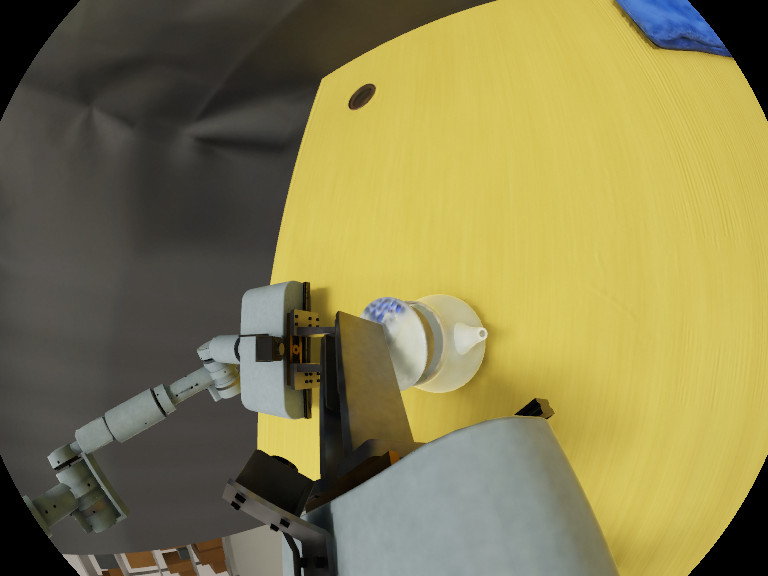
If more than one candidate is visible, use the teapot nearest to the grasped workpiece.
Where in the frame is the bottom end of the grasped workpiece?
(403, 342)

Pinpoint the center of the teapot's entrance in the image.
(405, 343)

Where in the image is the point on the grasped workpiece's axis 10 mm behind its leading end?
(393, 344)

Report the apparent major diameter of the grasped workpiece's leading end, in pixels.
75

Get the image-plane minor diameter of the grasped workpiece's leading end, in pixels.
58

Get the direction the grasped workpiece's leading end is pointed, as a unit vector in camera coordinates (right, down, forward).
[0.69, 0.03, 0.73]

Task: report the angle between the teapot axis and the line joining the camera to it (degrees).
32.6

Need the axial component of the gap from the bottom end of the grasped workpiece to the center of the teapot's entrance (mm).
7.5

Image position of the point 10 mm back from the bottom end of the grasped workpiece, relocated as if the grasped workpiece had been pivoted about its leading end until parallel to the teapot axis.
(394, 342)

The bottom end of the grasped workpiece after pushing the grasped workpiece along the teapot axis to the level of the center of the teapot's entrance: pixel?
(408, 342)

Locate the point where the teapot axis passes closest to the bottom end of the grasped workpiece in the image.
(400, 343)

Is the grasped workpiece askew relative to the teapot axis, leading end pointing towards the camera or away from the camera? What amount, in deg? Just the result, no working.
6.8 degrees towards

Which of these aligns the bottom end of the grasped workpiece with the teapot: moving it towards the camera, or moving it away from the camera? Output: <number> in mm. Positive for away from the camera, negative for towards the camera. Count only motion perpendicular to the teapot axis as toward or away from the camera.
2.6

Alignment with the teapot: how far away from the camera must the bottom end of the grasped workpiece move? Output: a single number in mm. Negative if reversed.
2.6

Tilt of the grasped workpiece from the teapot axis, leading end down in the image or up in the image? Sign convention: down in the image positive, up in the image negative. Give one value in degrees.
-7.1

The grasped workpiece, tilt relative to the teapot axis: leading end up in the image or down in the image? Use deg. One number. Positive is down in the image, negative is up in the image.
-7.1
